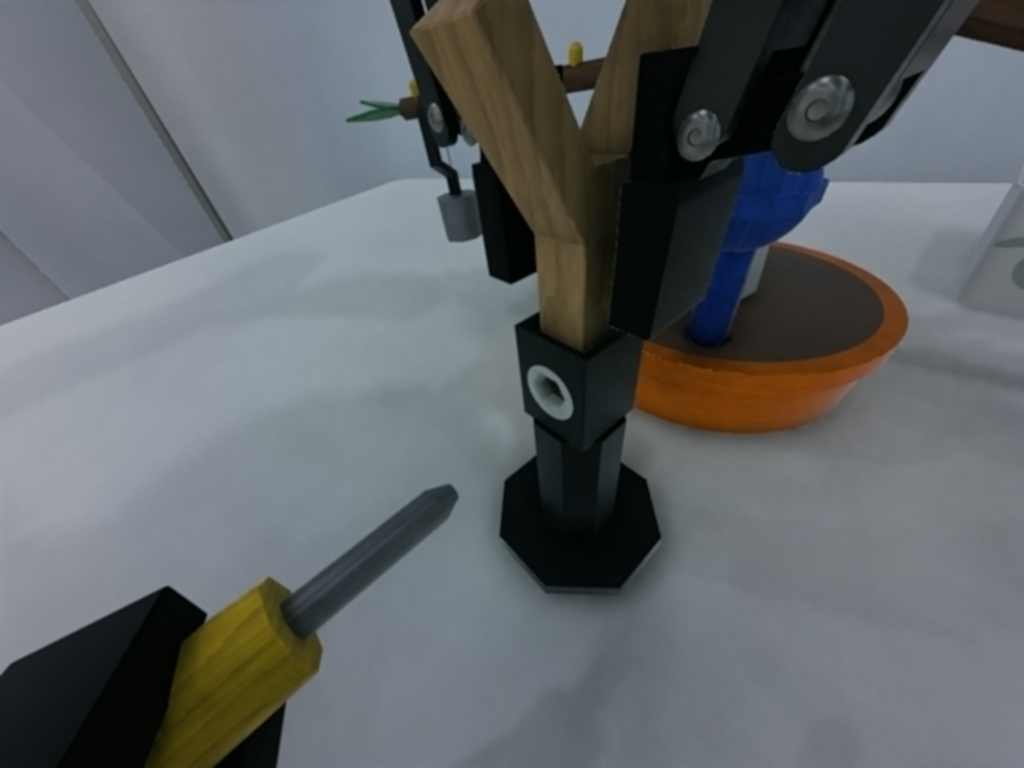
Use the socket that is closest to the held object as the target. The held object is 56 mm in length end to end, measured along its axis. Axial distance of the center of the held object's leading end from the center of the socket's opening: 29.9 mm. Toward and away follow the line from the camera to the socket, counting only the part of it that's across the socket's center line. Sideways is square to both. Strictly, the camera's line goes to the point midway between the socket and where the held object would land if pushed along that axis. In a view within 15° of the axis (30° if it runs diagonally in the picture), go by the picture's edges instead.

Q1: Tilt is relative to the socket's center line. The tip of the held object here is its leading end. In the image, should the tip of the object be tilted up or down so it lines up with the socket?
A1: down

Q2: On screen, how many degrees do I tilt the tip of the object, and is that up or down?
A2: 2°, down

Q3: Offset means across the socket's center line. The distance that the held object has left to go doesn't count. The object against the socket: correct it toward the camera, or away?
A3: away

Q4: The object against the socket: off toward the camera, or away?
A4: toward the camera

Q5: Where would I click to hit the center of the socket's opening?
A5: [549, 393]

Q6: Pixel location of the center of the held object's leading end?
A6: [454, 489]

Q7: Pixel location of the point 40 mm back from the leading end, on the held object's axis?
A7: [200, 696]

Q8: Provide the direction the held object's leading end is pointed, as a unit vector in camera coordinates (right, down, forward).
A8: [0.73, -0.52, 0.44]

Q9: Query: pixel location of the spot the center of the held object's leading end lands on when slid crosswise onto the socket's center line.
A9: [437, 473]

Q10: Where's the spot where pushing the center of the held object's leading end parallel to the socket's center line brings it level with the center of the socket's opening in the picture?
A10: [569, 401]

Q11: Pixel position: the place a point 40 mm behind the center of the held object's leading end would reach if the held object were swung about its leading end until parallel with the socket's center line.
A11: [192, 689]
